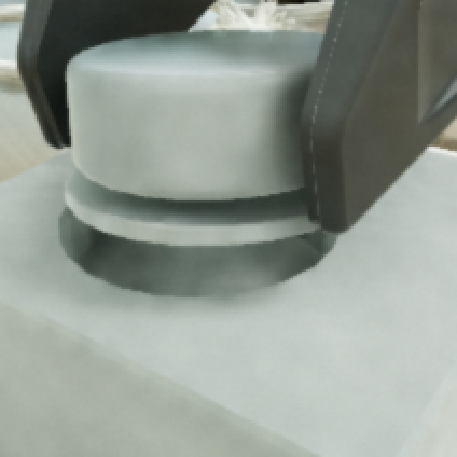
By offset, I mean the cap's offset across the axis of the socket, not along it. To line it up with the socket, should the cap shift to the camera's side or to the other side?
the other side
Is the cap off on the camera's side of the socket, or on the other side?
the camera's side
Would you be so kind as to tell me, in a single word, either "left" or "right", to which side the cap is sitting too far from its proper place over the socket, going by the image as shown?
right
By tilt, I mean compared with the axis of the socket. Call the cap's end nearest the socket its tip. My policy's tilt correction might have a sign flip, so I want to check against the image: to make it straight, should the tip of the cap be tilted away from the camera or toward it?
The tip should be tilted away from the camera.
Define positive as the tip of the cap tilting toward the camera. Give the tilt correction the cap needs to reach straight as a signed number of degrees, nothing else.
-7
